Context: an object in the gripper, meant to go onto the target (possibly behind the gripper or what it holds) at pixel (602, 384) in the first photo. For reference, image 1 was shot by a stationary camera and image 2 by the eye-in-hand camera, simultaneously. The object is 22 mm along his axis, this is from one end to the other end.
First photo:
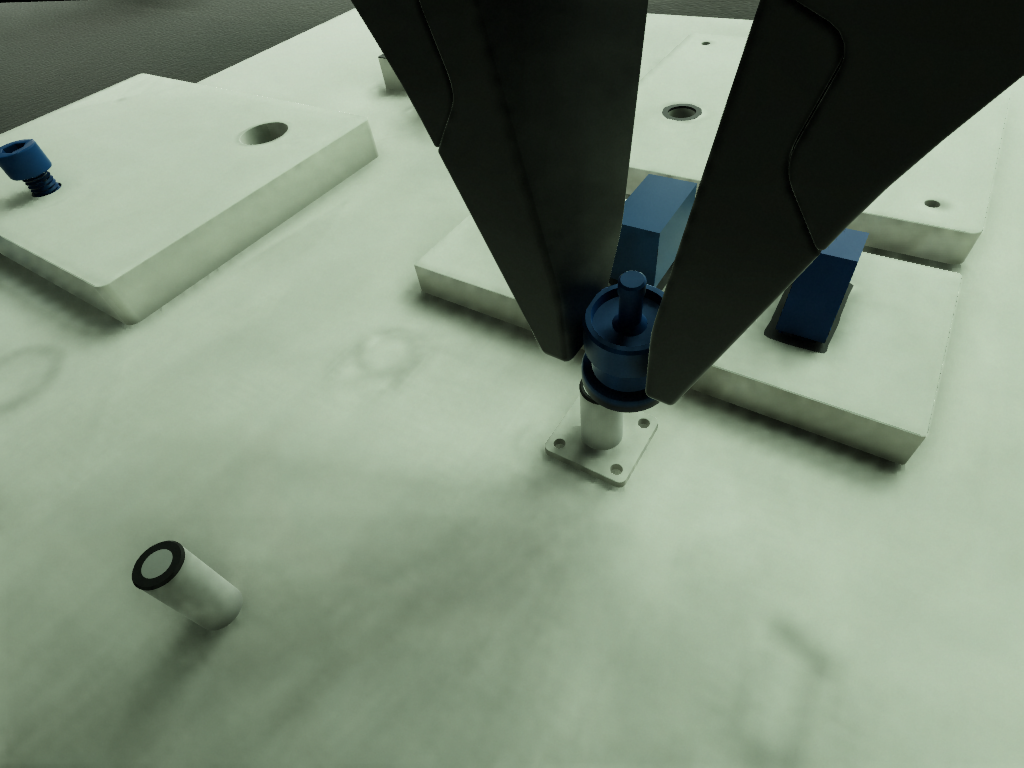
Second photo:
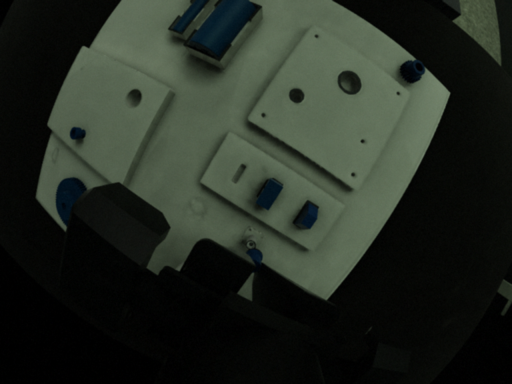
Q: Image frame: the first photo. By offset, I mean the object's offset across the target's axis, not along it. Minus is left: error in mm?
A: 4 mm

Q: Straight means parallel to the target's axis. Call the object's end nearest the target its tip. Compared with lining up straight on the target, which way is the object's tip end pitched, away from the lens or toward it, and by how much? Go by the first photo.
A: Away from the lens, 7.9°

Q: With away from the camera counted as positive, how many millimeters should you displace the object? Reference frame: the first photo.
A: 5 mm

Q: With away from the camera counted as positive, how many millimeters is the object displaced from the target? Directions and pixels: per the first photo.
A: -5 mm

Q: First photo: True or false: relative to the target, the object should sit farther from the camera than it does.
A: True
